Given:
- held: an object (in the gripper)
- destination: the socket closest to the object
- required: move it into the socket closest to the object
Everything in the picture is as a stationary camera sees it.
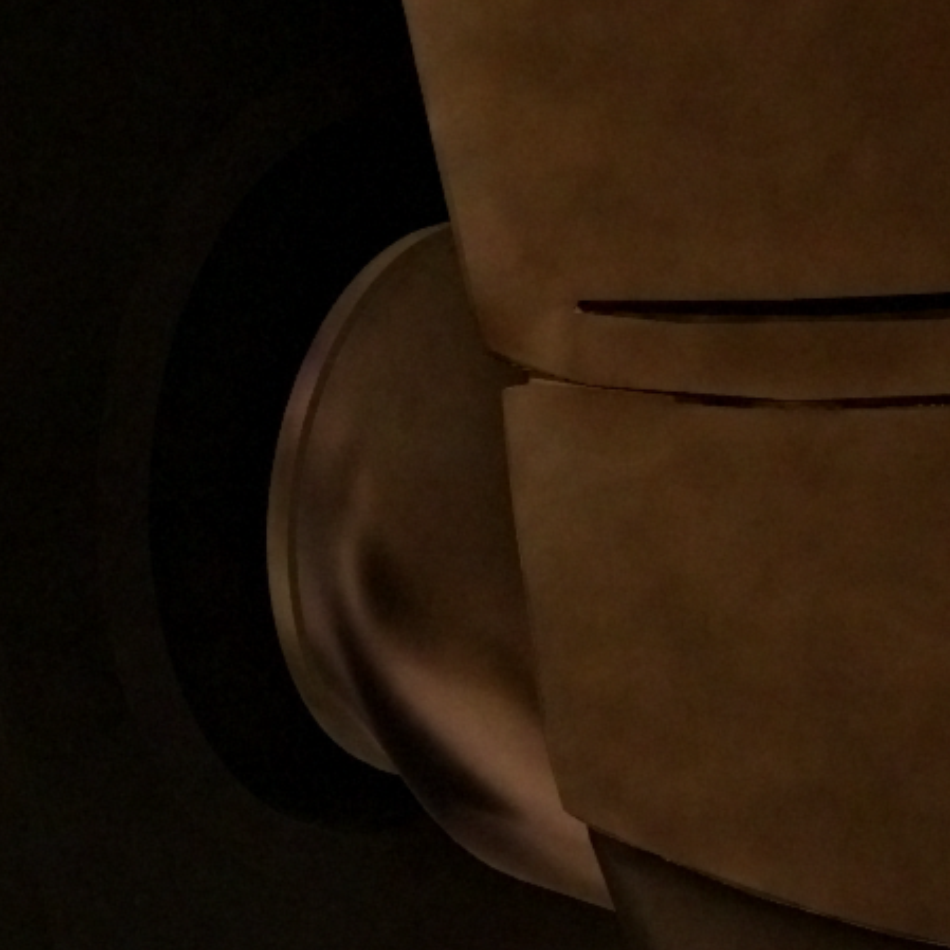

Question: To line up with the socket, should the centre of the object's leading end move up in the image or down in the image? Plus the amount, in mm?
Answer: 1.7 mm up
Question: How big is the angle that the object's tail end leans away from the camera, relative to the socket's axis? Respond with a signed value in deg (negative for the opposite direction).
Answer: 1
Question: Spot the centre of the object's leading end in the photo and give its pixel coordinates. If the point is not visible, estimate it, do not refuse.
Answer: [447, 503]
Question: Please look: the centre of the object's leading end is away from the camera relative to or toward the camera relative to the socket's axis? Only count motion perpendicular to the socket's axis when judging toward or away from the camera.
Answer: away
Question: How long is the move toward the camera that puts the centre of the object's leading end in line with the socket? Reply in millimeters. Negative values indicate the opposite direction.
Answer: 4.6
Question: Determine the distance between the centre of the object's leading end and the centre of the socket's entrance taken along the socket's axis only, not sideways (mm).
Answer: 0.9
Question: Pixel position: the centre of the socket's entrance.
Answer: [414, 482]
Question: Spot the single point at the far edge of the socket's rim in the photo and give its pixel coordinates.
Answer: [599, 500]
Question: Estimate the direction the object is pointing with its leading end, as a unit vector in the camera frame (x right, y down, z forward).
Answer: [-0.69, -0.15, 0.71]
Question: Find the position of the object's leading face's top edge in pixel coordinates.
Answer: [482, 225]
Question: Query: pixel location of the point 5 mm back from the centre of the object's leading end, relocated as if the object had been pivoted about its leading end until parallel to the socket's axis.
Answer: [489, 507]
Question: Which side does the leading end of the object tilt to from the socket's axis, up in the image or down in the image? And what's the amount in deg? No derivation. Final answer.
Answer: 1 deg up
